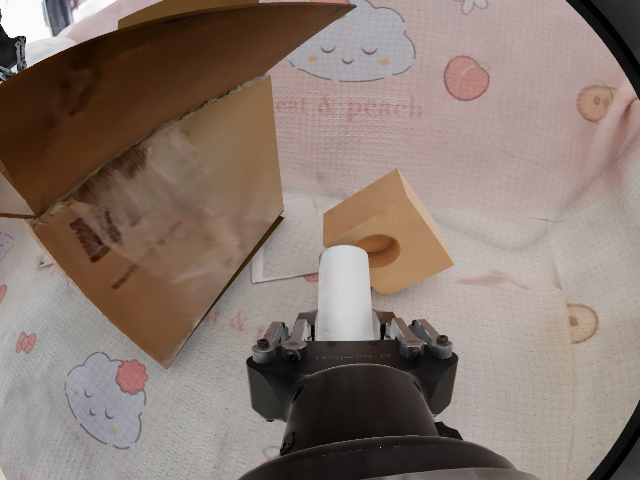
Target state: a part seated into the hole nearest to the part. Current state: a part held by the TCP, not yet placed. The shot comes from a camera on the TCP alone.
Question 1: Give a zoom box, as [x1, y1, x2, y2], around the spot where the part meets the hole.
[230, 170, 440, 380]
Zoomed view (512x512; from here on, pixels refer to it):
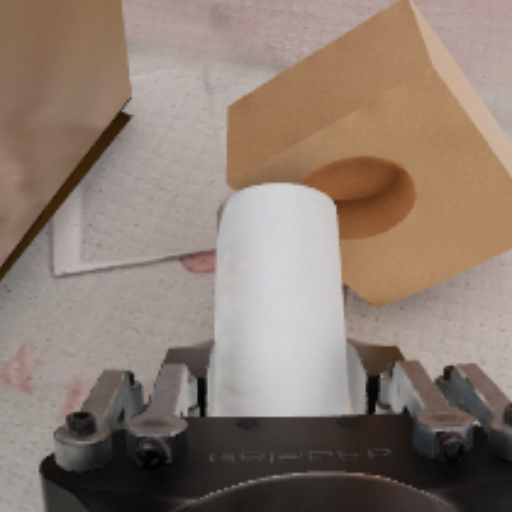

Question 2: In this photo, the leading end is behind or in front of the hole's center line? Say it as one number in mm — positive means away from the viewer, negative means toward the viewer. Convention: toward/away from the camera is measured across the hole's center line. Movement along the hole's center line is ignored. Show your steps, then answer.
Leading end at (276, 214), hole at (356, 200)
Gap along the axis ≈ 7.6 mm
Pushed straight in, it lands at (276, 198)
Its miss has a component of 10.5 px toward the viewer
Scale that way ≈ 1.86 px/mm
Offset = 10.5 / 1.86 = 5.6 mm
So: -5.6

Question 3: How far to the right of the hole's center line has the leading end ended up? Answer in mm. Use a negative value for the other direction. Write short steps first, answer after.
Leading end at (276, 214), hole at (356, 200)
Gap along the axis ≈ 7.6 mm
Pushed straight in, it lands at (276, 198)
Its miss has a component of 79.4 px to the left
Scale that way ≈ 2.77 px/mm
Offset = 79.4 / 2.77 = 28.7 mm
So: -28.7

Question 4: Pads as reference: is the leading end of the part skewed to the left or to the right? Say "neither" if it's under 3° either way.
neither

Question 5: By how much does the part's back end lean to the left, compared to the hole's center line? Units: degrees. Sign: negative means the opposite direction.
+2

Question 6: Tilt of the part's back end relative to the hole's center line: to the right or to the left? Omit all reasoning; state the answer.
Left

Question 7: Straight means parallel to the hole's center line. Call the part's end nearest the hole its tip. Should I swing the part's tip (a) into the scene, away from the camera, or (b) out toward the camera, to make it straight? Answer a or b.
a
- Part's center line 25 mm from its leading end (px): (278, 279)
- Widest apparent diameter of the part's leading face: 119 px
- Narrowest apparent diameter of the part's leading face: 58 px
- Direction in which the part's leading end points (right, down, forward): [0.01, -0.84, 0.54]
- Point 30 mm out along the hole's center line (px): (365, 267)
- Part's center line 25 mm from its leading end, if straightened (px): (279, 271)
